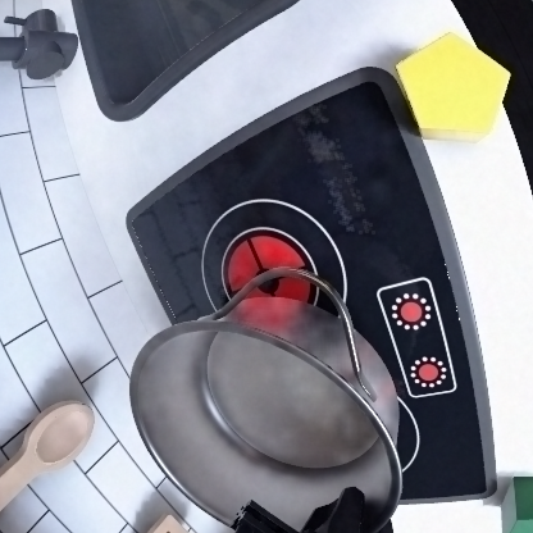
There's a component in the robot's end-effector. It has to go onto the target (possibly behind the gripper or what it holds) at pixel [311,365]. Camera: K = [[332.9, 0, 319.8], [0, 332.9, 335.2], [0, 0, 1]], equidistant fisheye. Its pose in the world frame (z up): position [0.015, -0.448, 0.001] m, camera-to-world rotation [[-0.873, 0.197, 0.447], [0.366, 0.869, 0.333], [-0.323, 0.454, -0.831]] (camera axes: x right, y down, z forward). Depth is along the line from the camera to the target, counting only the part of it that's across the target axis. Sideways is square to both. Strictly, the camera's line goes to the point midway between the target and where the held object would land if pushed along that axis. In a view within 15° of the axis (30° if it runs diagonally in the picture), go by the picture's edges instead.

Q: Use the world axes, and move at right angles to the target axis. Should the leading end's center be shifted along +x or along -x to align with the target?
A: +x
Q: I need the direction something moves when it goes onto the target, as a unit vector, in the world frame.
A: [0.00, 0.00, -1.00]
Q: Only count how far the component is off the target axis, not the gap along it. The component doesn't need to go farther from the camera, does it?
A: Yes, it does.
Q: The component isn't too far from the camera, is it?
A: No, it isn't.
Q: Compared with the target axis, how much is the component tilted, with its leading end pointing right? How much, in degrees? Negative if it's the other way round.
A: 0
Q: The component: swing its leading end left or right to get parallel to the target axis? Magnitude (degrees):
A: 0°
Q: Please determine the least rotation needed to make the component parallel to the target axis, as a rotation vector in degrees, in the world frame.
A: [-3, 4, 0]
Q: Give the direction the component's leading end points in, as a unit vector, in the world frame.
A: [0.06, 0.05, -1.00]
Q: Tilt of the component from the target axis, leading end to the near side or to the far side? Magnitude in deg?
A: 5° to the far side
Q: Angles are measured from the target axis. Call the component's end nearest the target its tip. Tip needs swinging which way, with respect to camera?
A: Toward the camera.
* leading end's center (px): [290, 396]
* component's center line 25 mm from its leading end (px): [271, 425]
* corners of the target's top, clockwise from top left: [130, 221], [376, 77], [487, 493], [282, 497]
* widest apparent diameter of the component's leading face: 187 px
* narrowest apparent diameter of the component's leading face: 145 px
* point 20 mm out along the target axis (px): [299, 384]
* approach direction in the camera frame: [0.32, -0.45, 0.83]
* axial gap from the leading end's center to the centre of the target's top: 3.4 cm
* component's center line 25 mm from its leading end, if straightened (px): [269, 428]
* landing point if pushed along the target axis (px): [313, 362]
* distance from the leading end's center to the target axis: 0.3 cm
